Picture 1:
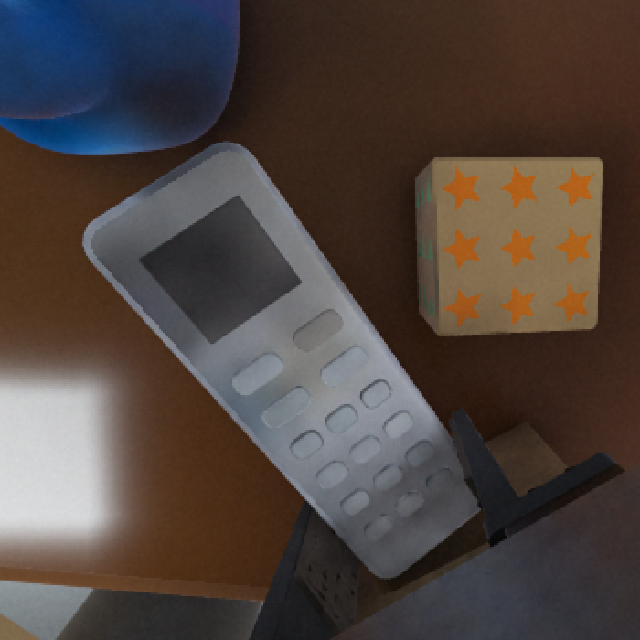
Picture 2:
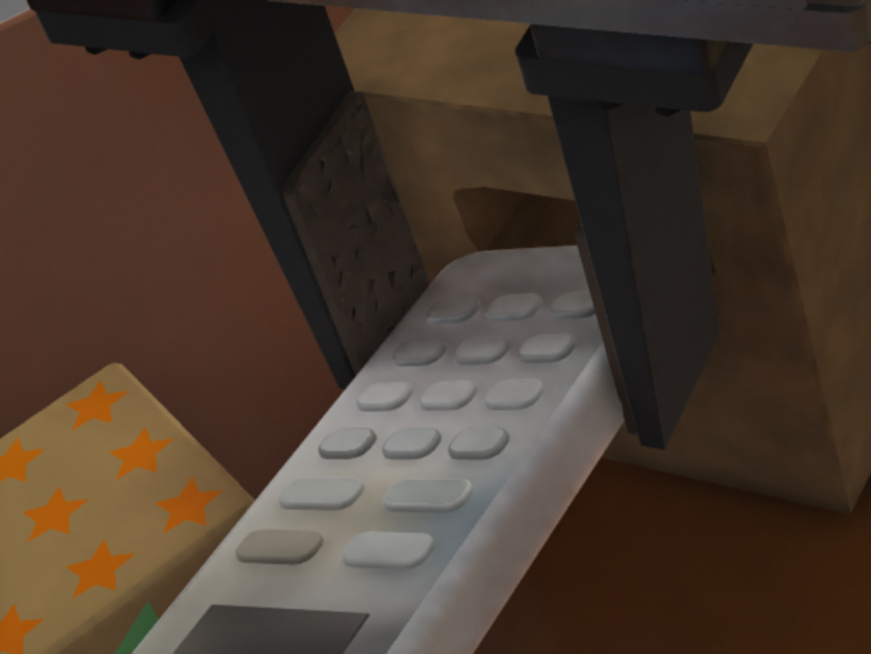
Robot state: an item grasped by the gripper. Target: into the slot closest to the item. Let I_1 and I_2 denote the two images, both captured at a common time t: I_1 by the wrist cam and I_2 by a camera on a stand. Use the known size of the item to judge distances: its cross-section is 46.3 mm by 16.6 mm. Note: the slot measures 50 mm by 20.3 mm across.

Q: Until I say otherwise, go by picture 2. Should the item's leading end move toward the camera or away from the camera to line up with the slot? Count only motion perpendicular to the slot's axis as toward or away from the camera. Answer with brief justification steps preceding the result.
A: Picture 2: leading end at (578, 274), slot at (583, 243)
Picture 1: leading end at (434, 533), slot at (439, 548)
Let g be the gap along the axis, d the offset away from picture 2's camera, and s the offset to the right in picture 2
s ≈ 2.2 mm
In picture 2 it looks 4.9 mm out along the axis: 0.8 g + 0.6 d = 4.9
In picture 1 it looks 0.9 mm across the axis (right is positive): 0.7 d - 0.71 s = 0.9
Solving: g = 3.5 mm, d = 3.5 mm
Answer: toward

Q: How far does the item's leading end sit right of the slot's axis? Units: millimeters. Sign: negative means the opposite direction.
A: 2.2

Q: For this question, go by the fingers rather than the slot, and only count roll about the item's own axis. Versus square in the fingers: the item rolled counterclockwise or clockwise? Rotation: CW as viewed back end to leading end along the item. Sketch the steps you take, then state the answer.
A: Across its leading end, its midline runs from (567, 242) to (589, 306)
Square in the fingers, that would run from (574, 242) to (582, 305)
So it's rolled about 12° counterclockwise
Answer: counterclockwise

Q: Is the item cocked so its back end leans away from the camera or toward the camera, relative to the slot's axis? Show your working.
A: Leading end at (578, 274)
50 mm back along its center line: (452, 446)
If it were straight, that would be at (439, 486)
The difference has a component of 33.5 px toward the camera
At about 3.1 px/mm, that's 33.5 / 3.1 = 10.8 mm
Its back end leans asin(10.8 / 50) = 12° that way, so its leading end points away from the camera
Answer: toward

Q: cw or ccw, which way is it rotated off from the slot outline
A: ccw

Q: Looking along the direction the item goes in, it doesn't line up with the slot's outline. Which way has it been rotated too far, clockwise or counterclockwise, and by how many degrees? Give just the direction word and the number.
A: counterclockwise 9

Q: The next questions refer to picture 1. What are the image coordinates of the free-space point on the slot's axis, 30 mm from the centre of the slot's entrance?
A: (399, 476)

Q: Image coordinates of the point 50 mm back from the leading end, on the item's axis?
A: (353, 431)

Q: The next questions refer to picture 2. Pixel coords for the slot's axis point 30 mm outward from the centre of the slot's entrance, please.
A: (502, 365)

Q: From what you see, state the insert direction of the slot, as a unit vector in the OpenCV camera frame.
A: [0.48, -0.69, 0.54]

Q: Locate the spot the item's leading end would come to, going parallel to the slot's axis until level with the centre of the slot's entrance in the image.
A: (587, 260)

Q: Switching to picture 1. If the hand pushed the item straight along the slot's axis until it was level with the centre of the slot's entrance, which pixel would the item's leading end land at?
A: (439, 541)

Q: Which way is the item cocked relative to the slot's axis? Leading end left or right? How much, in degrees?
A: right, 7°
